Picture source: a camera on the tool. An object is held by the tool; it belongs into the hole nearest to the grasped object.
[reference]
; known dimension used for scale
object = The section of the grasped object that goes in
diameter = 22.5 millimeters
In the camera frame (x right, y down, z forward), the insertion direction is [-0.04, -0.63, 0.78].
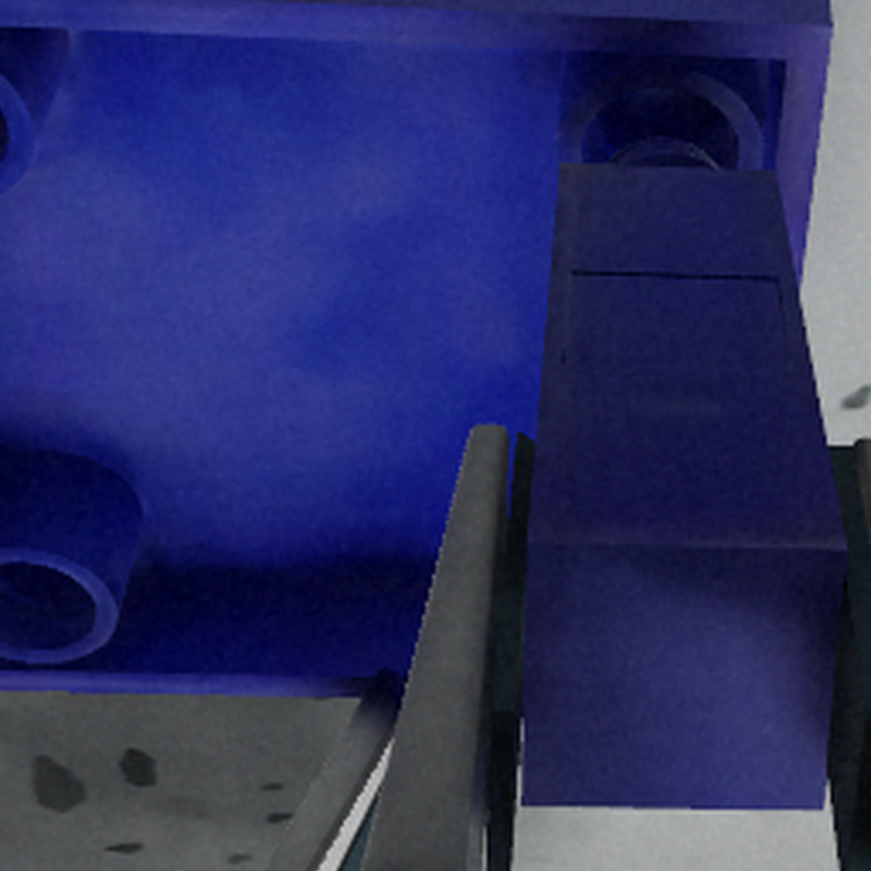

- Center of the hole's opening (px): [660, 152]
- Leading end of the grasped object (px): [660, 198]
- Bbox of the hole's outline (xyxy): [580, 88, 739, 214]
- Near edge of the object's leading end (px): [659, 134]
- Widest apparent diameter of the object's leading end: 136 px
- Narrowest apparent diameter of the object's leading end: 126 px
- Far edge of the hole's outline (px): [660, 215]
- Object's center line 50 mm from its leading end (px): [666, 340]
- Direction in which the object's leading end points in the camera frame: [-0.05, -0.38, 0.92]
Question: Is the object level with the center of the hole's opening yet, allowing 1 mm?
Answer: No
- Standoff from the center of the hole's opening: 14.4 mm
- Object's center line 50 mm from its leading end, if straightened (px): [662, 432]
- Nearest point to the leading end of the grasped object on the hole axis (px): [660, 209]
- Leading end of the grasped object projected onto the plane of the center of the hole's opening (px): [659, 141]
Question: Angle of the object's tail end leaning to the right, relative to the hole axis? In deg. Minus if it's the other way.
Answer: 1
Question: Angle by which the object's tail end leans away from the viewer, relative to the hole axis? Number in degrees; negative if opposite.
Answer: -17
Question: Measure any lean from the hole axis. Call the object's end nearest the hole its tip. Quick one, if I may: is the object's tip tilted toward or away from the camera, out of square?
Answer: Away
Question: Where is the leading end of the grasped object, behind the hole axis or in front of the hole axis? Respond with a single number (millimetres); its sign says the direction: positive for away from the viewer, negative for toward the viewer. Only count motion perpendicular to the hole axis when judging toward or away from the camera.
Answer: -2.2
